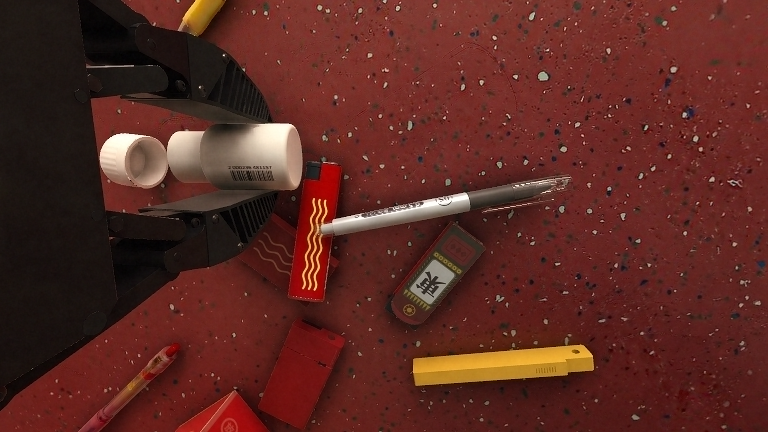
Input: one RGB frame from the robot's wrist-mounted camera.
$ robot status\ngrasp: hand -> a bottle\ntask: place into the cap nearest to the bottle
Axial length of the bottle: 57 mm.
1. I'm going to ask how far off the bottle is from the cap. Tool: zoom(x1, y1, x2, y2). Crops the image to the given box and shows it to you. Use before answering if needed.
zoom(0, 0, 400, 400)
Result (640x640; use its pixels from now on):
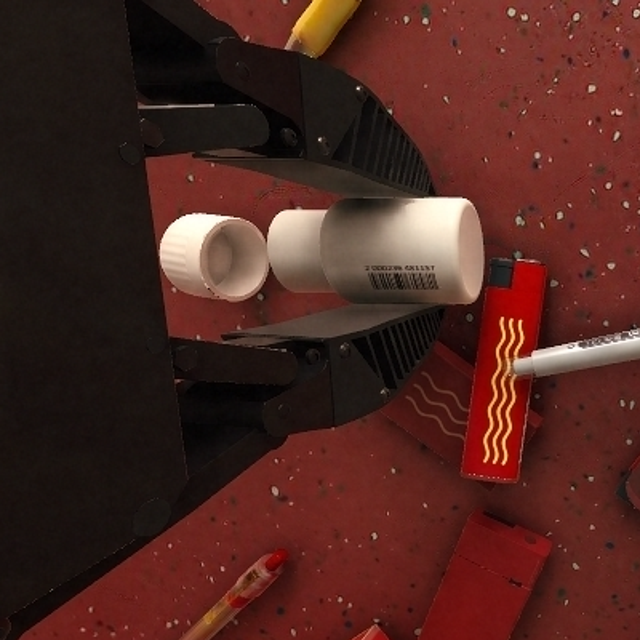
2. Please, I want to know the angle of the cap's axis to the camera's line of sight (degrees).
47.3 deg
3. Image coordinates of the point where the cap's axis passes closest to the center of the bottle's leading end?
(326, 273)
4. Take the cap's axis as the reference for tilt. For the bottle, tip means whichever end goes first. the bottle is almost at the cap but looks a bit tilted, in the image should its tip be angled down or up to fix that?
its tip should be angled up.
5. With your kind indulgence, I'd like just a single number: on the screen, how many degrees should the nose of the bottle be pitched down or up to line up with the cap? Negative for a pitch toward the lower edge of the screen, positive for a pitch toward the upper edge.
+8.1°
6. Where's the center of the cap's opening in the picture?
(237, 260)
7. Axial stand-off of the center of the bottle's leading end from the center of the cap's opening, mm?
35 mm
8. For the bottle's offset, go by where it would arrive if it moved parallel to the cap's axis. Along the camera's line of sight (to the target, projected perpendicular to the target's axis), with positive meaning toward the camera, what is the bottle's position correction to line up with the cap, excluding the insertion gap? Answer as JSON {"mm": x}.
{"mm": -16}
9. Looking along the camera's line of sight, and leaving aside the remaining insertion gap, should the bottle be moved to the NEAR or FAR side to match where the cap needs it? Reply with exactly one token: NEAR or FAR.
FAR
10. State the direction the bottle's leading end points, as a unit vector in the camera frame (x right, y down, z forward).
[-1.00, 0.00, -0.01]
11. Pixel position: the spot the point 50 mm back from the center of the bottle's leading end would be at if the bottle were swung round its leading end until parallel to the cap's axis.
(442, 272)
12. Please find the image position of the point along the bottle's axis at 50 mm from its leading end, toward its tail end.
(449, 252)
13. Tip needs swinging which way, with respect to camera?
Away from the camera.
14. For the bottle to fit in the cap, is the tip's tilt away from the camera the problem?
No
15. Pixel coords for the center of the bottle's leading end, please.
(294, 251)
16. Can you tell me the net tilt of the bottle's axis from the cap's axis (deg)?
10.4 deg
